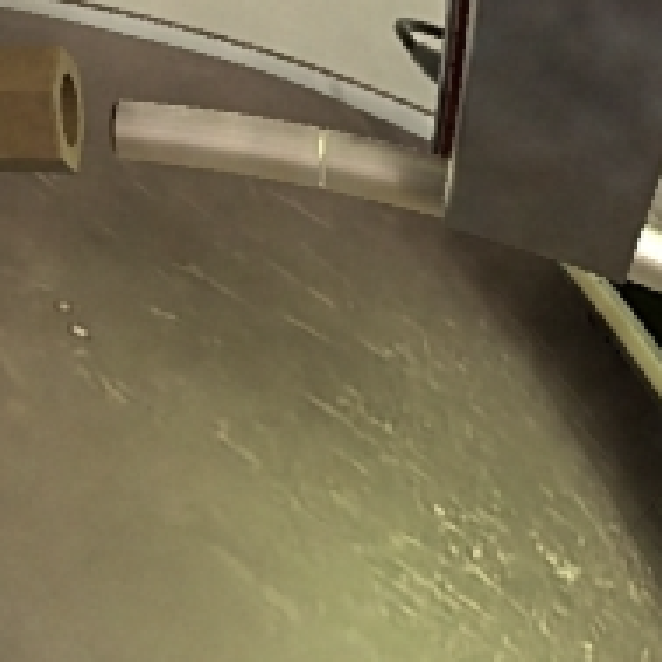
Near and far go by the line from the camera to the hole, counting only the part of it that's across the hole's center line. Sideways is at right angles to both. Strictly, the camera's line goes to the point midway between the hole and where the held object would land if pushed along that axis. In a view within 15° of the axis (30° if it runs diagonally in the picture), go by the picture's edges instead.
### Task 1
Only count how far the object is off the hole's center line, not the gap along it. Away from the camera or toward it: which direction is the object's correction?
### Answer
Toward the camera.

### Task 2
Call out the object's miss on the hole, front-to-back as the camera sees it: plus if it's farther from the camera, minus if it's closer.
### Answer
+5.9 mm

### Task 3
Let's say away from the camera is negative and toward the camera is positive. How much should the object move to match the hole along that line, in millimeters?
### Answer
+5.9 mm

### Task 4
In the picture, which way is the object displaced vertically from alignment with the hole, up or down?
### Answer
Down

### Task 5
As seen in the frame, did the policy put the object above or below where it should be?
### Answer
Below

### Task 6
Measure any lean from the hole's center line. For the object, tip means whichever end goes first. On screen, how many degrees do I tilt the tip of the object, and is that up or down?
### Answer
2°, down
